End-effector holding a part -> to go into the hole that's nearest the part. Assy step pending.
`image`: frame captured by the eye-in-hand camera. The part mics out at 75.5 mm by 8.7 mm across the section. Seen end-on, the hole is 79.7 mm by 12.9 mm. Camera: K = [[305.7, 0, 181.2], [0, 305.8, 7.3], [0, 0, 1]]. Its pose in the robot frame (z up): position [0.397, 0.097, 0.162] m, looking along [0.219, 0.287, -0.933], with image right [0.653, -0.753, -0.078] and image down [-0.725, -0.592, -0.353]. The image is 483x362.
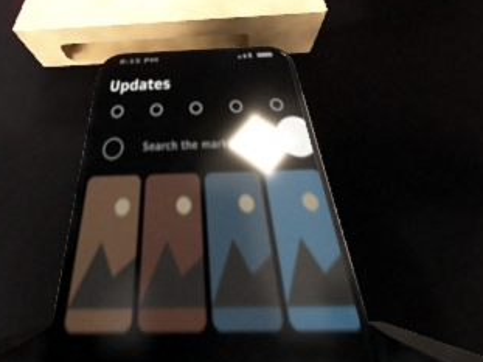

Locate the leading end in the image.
(193, 52)

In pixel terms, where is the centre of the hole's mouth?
(154, 47)

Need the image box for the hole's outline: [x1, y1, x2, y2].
[57, 33, 250, 60]

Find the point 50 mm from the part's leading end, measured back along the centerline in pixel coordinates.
(200, 195)

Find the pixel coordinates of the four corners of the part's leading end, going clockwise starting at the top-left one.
(110, 51), (278, 43), (274, 53), (115, 62)

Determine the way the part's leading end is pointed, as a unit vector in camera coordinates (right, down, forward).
[-0.01, -0.76, 0.65]

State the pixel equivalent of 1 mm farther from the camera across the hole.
1.3

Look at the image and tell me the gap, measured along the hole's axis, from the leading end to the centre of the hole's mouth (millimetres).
4.8 mm

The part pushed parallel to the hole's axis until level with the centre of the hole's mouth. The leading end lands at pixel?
(193, 43)

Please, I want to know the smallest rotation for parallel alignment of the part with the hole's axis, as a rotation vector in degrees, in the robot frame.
[0, 0, 0]

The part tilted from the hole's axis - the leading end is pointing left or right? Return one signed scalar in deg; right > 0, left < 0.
0

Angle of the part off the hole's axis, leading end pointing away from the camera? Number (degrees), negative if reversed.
0

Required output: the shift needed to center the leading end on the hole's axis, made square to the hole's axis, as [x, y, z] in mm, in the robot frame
[-11.7, 11.6, -1.6]

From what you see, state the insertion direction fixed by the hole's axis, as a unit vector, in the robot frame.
[0.69, 0.64, -0.34]
